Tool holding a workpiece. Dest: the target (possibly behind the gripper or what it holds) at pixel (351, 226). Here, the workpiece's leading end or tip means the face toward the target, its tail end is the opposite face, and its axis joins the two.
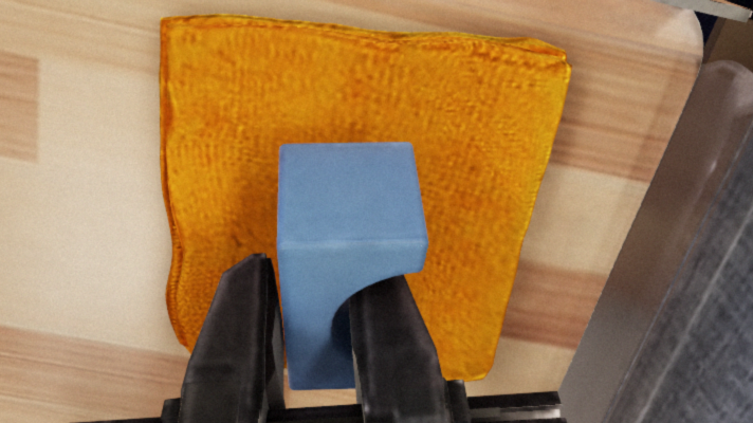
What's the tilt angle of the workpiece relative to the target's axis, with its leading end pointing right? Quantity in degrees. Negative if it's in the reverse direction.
-3

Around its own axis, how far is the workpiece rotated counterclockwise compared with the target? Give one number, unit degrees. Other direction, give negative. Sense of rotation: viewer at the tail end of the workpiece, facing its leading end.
+4

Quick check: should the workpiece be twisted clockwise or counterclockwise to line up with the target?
clockwise

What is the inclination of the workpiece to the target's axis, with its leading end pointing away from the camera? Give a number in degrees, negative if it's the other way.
-23

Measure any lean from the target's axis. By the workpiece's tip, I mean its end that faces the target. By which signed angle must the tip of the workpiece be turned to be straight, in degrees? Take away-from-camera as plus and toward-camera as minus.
+23°

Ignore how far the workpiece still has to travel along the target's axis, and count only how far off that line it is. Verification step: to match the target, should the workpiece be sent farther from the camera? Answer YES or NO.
YES

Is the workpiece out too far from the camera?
No
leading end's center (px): [343, 227]
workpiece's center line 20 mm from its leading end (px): [347, 292]
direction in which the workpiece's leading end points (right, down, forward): [-0.05, -0.76, 0.65]
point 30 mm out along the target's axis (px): [352, 282]
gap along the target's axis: 1.7 cm
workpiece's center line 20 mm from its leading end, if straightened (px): [342, 267]
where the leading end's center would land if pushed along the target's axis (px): [344, 199]
